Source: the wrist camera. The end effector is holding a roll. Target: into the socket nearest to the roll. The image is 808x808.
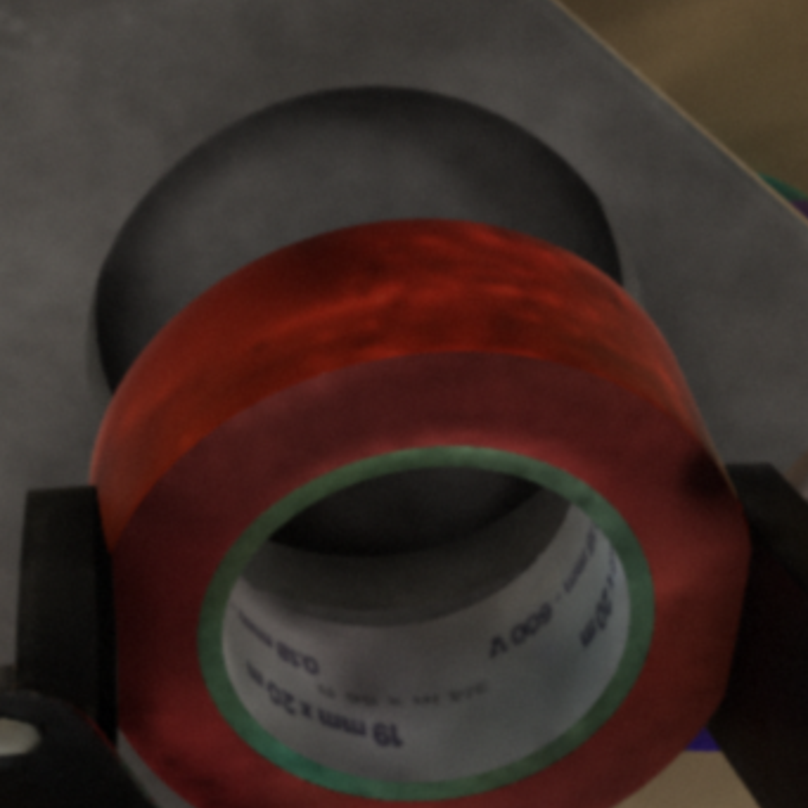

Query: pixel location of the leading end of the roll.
(391, 479)
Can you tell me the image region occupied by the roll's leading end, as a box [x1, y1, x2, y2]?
[88, 214, 691, 711]
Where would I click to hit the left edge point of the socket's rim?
(89, 394)
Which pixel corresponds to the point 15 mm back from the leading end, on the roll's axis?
(421, 592)
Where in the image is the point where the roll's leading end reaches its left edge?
(92, 532)
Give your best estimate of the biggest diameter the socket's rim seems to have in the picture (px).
561 px
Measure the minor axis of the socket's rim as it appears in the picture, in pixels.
521 px
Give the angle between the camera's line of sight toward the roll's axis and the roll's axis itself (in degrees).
37.5°
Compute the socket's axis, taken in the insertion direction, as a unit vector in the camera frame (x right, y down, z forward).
[0.06, -0.20, 0.98]
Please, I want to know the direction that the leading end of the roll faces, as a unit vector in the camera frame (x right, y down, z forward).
[-0.04, -0.40, 0.91]
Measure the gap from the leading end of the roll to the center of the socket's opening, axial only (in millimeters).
18 mm
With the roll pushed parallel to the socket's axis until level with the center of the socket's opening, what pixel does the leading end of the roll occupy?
(378, 402)
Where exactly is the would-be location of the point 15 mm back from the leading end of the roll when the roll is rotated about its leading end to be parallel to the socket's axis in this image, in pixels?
(403, 557)
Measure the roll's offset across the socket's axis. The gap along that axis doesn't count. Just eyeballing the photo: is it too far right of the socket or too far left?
It's too far right.
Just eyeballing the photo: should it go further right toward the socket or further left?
It should go further left.
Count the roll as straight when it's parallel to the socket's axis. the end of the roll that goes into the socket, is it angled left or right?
left
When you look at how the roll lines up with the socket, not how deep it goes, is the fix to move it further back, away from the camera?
No
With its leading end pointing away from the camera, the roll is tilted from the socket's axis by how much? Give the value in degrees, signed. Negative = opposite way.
-13.3
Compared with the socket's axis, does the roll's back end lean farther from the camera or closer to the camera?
Farther
